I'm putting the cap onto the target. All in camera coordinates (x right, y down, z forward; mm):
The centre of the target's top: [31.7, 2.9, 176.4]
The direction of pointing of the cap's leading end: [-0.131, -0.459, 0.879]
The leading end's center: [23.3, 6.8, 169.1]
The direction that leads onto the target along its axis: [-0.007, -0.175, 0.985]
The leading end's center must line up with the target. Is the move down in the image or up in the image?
up
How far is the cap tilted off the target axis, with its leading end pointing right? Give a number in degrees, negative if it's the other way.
-7.1
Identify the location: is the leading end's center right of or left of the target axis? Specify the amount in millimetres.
left, 8.5 mm
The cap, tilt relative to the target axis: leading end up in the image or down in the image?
up
